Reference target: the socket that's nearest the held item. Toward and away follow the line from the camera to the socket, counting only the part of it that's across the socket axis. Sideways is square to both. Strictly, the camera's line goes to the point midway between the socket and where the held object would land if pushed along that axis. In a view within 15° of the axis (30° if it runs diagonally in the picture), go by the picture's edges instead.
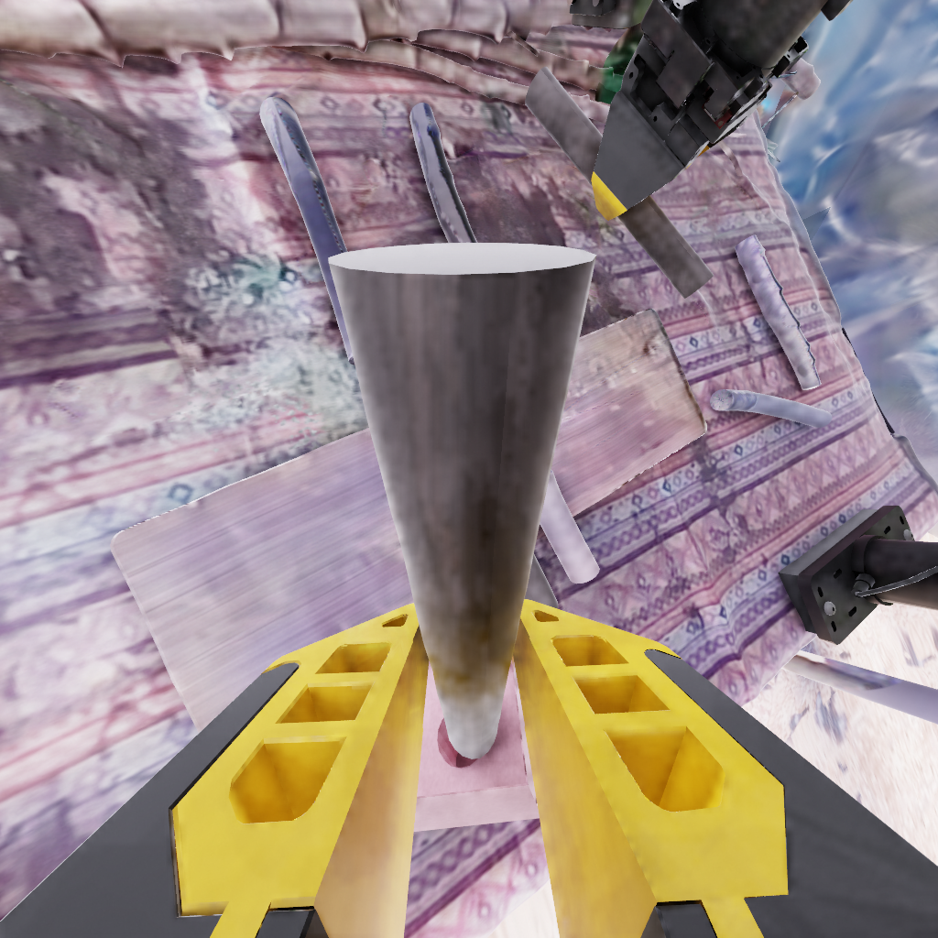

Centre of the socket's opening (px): (462, 733)
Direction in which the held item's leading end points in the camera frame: [0.01, 0.77, 0.64]
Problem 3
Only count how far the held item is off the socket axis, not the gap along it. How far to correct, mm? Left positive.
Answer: 5.2 mm
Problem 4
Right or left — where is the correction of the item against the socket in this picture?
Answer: Left
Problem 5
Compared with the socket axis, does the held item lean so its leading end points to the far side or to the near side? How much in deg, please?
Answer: 19° to the far side
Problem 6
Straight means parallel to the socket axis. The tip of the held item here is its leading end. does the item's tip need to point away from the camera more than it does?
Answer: no
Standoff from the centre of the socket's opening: 5.8 mm
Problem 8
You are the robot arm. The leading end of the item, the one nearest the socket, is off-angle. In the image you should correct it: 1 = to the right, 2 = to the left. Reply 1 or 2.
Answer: 1
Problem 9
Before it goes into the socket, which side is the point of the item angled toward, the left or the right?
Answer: It's angled toward the left.
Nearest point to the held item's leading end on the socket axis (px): (458, 727)
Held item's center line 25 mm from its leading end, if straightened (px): (456, 694)
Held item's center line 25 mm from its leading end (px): (471, 710)
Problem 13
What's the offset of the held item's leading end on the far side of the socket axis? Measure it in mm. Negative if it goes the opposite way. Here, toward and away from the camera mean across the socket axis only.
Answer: -3.4
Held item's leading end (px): (472, 725)
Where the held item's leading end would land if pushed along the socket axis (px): (475, 731)
